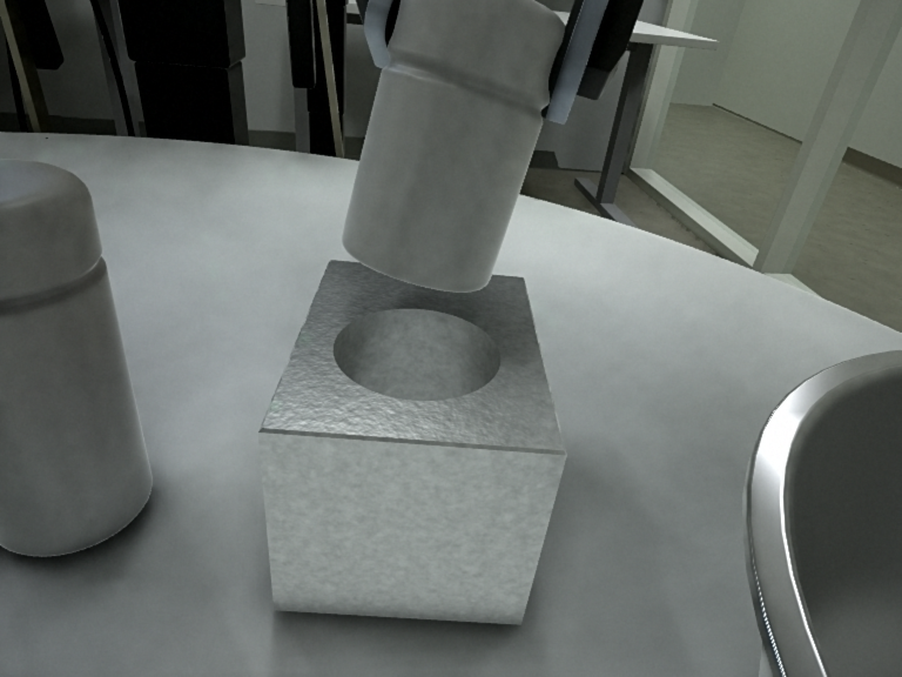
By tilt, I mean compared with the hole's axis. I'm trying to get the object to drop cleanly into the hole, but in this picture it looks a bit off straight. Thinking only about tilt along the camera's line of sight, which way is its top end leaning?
Away from the camera
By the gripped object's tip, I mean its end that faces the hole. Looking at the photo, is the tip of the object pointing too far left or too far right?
It's pointing too far left.
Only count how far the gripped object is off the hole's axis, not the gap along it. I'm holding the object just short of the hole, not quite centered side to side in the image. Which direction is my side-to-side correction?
Rightward.
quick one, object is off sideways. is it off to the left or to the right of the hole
to the left
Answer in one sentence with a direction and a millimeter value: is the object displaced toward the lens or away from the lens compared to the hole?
It is displaced 16 mm away from the lens.
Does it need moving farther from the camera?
No.
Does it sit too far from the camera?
Yes.
